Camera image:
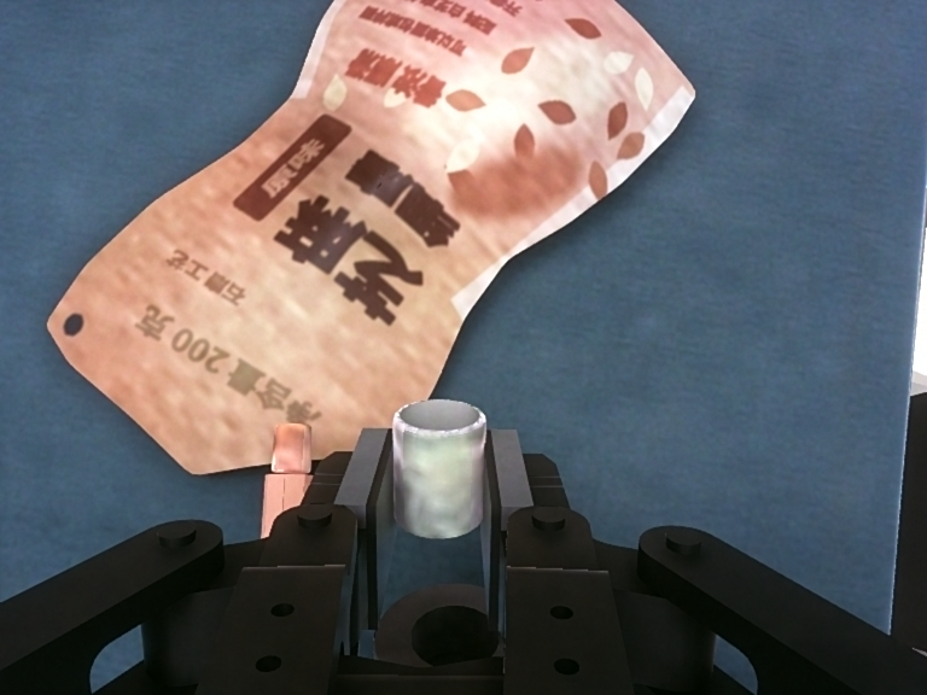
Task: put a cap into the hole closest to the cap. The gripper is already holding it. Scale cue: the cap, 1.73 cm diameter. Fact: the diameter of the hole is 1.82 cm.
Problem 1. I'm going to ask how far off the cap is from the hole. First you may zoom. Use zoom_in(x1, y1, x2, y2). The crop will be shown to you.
zoom_in(170, 255, 610, 695)
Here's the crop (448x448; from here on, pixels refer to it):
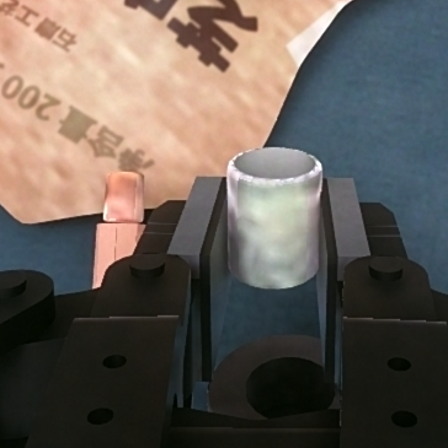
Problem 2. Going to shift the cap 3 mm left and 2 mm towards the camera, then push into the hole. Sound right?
Not yet. That move goes the wrong way. Swing the cap's rear end 6° towards the camera, pivoting on its leading end. Shift the cap 3 mm right and 2 mm towards the camera. Then slide it straight in.
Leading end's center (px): [273, 267]
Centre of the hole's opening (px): [290, 388]
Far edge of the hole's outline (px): [290, 356]
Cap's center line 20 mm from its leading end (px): [274, 170]
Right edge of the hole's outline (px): [336, 388]
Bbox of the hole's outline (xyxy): [245, 357, 335, 422]
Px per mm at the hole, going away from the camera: 3.6
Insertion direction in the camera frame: [-0.01, 0.92, 0.39]
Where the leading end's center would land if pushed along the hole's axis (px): [273, 380]
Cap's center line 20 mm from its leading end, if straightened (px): [273, 175]
